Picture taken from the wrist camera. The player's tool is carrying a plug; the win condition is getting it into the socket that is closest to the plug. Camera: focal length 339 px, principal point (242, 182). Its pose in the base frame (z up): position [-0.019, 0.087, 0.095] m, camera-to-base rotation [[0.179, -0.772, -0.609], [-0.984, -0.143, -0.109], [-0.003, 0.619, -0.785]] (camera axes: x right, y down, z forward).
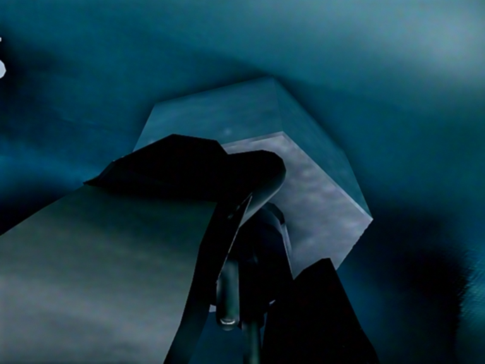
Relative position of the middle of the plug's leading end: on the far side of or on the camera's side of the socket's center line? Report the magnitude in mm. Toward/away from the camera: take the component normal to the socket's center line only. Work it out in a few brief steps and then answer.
Leading end at (238, 250), socket at (238, 243)
Gap along the axis ≈ 6.3 mm
Pushed straight in, it lands at (239, 231)
Its miss has a component of 12.3 px towards the camera
Scale that way ≈ 2.56 px/mm
Offset = 12.3 / 2.56 = 4.8 mm
=> camera's side, 4.8 mm
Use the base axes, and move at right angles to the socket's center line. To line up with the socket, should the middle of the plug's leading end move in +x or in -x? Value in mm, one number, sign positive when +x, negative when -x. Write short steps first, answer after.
Move right ≈ -0.3 mm, along [0.16, -0.99, 0.00]
Move away from the camera ≈ 4.8 mm, along [-0.99, -0.16, 0.00]
x: -0.3 × 0.16 + 4.8 × -0.99 = -4.8 mm
=> -4.8
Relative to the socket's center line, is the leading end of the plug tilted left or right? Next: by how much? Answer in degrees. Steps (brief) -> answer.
Leading end at (238, 250)
20 mm back along its center line: (240, 320)
If it were straight, that would be at (237, 327)
The difference has a component of 2.9 px right
At about 5.0 px/mm, that's 2.9 / 5.0 = 0.6 mm
Its back end leans asin(0.6 / 20) = 2° that way, so its leading end points left
=> left, 2 degrees
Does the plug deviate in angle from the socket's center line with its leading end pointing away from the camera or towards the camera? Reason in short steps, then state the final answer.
Leading end at (238, 250)
20 mm back along its center line: (240, 320)
If it were straight, that would be at (237, 327)
The difference has a component of 6.0 px towards the camera
At about 2.64 px/mm, that's 6.0 / 2.64 = 2.3 mm
Its back end leans asin(2.3 / 20) = 7° that way, so its leading end points away from the camera
=> away
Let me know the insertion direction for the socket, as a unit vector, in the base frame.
[0.00, 0.00, -1.00]
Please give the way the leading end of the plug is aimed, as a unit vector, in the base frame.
[-0.12, 0.01, -0.99]
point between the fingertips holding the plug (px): (241, 249)
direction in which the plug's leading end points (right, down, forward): [-0.03, -0.53, 0.85]
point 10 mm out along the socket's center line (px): (237, 274)
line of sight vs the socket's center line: 49 degrees
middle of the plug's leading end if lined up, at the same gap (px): (237, 262)
